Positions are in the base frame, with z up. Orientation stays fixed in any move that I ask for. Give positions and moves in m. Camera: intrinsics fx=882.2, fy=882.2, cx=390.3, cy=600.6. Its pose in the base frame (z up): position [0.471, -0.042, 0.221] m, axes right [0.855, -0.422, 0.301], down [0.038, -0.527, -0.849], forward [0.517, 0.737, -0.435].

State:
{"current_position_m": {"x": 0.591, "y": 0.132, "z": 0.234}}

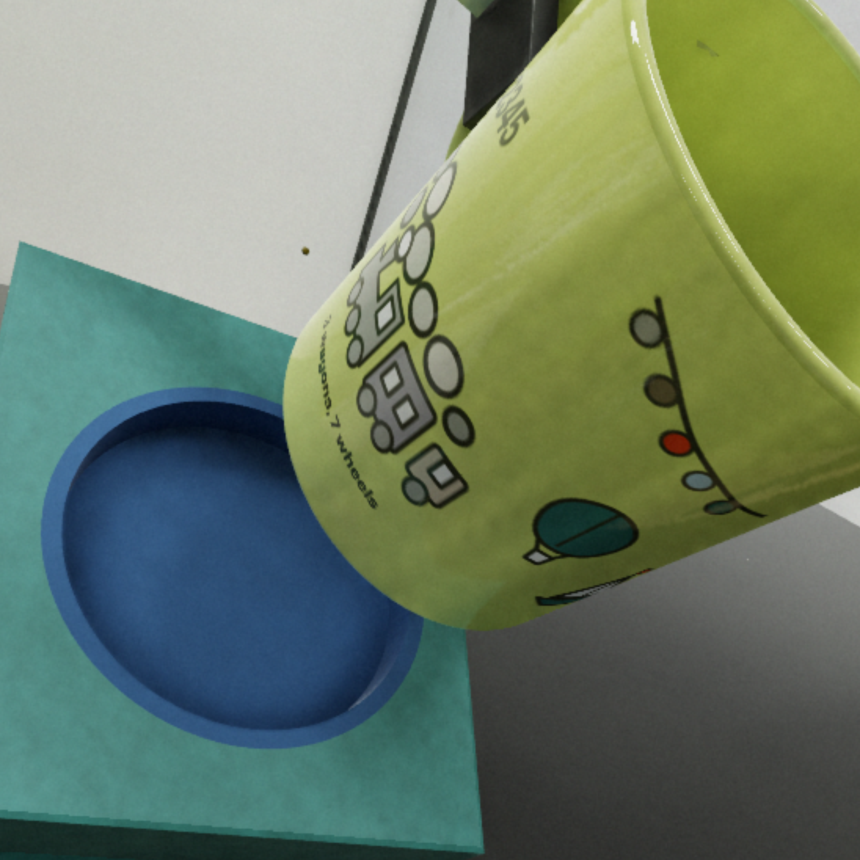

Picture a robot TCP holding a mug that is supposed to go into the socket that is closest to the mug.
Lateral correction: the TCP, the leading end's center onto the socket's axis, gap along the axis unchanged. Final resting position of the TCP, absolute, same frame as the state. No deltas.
{"x": 0.558, "y": 0.125, "z": 0.229}
